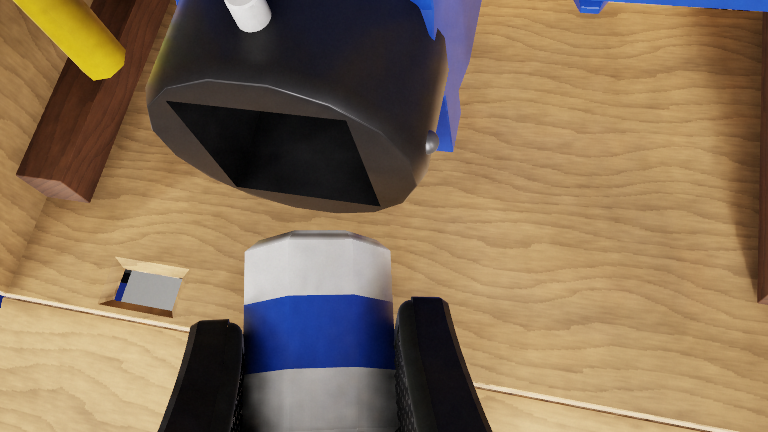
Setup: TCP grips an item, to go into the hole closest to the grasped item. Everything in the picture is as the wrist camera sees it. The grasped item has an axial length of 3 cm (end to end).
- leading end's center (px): [317, 246]
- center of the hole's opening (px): [283, 158]
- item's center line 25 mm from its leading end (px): [319, 409]
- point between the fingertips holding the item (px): [318, 352]
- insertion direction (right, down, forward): [0.21, -0.91, 0.35]
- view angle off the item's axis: 75 degrees
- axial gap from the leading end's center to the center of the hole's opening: 13 mm
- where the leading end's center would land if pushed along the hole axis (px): [335, 175]
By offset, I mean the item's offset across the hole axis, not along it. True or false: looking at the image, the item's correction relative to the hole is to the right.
False
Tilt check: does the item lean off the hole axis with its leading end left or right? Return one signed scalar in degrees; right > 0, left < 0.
-15
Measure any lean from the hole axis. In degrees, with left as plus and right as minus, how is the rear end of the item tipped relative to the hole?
-15°
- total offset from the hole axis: 9 mm
